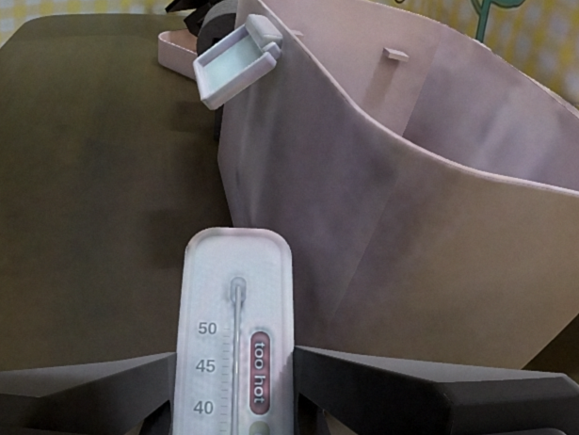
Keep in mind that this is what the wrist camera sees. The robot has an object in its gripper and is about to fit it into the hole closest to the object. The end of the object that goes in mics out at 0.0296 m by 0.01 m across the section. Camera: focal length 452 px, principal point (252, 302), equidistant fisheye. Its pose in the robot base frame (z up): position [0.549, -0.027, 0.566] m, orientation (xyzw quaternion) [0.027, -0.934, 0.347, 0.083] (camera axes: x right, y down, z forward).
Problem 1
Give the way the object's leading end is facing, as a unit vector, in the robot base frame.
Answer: [0.03, -0.96, 0.27]

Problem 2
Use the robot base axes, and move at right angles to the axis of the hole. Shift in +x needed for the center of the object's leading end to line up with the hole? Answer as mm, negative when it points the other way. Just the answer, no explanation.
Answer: 5.9

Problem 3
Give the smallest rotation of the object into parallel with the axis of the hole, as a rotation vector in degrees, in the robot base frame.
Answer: [16, 0, -2]

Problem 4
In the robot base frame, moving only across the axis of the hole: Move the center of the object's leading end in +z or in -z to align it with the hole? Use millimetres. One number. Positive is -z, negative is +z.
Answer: 9.5

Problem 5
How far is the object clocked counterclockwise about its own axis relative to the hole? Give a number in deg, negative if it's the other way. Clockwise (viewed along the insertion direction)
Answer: 7

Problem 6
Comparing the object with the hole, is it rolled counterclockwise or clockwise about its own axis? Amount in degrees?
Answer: Counterclockwise, 7°

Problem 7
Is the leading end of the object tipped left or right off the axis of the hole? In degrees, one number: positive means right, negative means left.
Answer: 0

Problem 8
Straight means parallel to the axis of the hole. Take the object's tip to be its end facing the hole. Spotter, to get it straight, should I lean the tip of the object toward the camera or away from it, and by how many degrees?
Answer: Away from the camera, 16°

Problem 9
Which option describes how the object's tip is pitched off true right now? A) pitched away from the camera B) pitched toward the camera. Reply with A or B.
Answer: B

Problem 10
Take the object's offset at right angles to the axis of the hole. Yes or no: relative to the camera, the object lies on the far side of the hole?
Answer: No
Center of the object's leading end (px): (239, 235)
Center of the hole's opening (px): (233, 47)
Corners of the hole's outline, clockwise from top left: (212, 37), (256, 43), (254, 57), (210, 51)
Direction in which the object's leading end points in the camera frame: [0.01, -0.91, 0.42]
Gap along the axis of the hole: 211.9 mm
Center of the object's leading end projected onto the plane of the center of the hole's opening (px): (244, 36)
